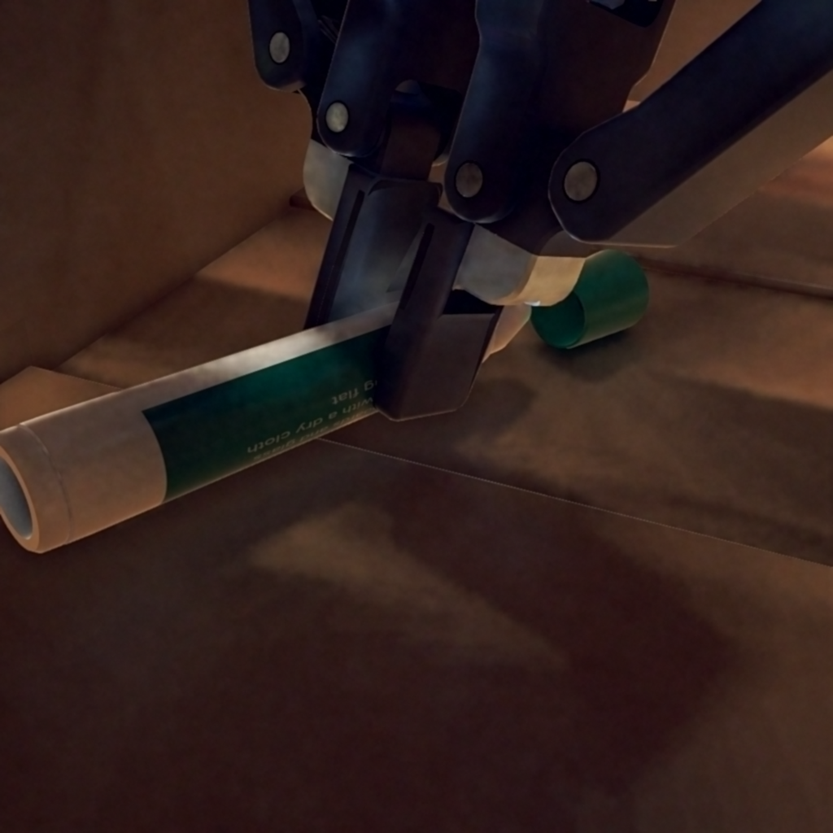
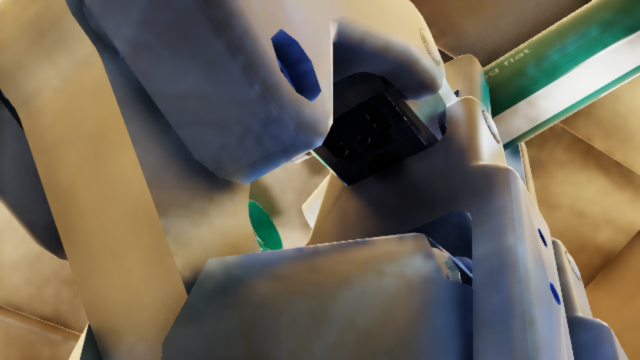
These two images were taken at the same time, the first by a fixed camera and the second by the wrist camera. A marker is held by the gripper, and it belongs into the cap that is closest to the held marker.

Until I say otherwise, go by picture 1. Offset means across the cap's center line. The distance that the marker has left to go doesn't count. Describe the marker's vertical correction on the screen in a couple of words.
Move it down

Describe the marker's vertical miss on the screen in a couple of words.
Too far up
